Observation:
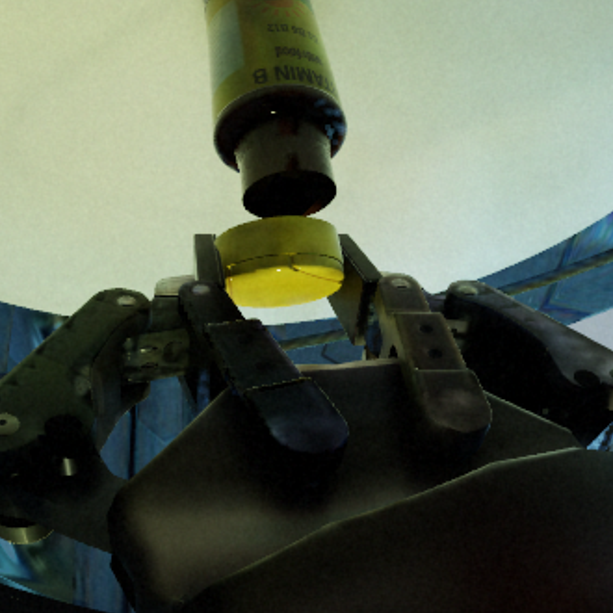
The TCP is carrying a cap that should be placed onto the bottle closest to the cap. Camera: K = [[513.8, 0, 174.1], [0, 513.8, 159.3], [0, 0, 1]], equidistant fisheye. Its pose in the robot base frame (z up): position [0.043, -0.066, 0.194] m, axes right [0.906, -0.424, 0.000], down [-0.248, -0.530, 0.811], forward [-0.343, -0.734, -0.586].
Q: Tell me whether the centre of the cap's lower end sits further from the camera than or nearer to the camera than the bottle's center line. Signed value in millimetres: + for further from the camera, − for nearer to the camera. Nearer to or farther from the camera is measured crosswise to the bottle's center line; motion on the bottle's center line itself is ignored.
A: -1.8

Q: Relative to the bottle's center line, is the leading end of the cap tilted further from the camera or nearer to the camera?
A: Nearer

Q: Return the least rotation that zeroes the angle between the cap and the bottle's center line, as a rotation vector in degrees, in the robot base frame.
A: [-5, 2, 0]

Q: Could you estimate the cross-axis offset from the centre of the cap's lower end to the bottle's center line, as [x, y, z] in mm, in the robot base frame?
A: [5.7, -3.0, 0.0]

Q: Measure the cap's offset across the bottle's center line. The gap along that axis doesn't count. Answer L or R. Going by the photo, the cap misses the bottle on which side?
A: L

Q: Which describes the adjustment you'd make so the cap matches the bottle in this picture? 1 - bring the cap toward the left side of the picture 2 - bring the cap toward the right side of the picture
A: 2

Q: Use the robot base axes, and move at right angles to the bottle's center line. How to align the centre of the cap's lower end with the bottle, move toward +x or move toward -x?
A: +x

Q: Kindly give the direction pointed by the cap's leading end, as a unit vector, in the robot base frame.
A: [0.03, 0.09, -1.00]
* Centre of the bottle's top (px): [289, 197]
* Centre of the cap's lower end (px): [276, 241]
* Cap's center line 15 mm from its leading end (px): [280, 287]
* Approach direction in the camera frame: [0.00, -0.81, 0.59]
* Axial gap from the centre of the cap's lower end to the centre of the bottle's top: 16.7 mm
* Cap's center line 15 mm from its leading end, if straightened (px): [280, 285]
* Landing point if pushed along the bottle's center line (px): [271, 196]
